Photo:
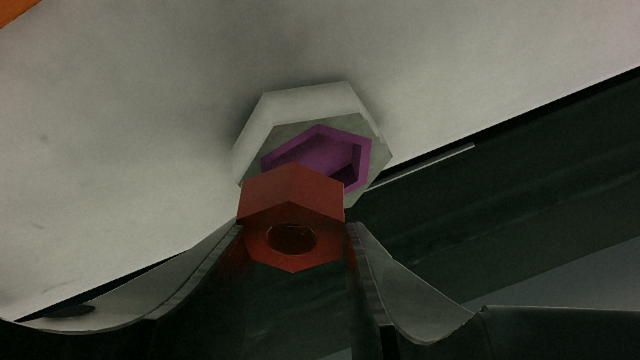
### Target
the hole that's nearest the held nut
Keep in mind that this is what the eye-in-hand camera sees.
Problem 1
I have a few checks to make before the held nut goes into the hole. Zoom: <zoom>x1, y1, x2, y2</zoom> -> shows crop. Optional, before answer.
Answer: <zoom>110, 40, 400, 330</zoom>
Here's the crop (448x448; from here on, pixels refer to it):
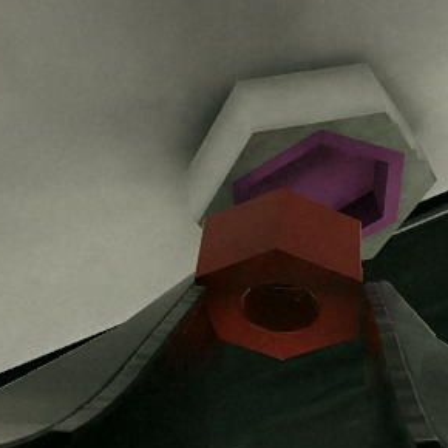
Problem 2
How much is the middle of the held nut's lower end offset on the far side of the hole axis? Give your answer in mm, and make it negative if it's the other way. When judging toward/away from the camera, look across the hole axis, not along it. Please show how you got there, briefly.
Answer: Leading end at x=283, y=248, hole at x=319, y=202
Gap along the axis ≈ 14.9 mm
Pushed straight in, it lands at x=268, y=192
Its miss has a component of 25.0 px to the near side
Scale that way ≈ 3.33 px/mm
Offset = 25.0 / 3.33 = 7.5 mm
So: -7.5
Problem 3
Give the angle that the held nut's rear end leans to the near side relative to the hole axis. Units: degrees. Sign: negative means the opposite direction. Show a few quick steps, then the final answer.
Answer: Leading end at x=283, y=248
10 mm back along its center line: x=280, y=291
If it were straight, that would be at x=295, y=290
The difference has a component of 2.4 px to the near side
At about 3.32 px/mm, that's 2.4 / 3.32 = 0.7 mm
Its rear end leans asin(0.7 / 10) = 4° that way, so its leading end points to the far side
So: 4
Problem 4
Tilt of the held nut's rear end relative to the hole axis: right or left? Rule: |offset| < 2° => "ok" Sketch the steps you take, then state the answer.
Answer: Leading end at x=283, y=248
10 mm back along its center line: x=280, y=291
If it were straight, that would be at x=295, y=290
The difference has a component of 14.2 px left
At about 5.64 px/mm, that's 14.2 / 5.64 = 2.5 mm
Its rear end leans asin(2.5 / 10) = 14° that way, so its leading end points right
So: Left
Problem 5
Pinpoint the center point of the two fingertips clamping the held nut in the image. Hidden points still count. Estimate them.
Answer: x=282, y=267
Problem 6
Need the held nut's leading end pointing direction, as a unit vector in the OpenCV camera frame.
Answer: [0.02, -0.73, 0.69]
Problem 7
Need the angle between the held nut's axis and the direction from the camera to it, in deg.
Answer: 49
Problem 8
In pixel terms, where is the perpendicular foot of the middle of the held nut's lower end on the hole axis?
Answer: x=337, y=257
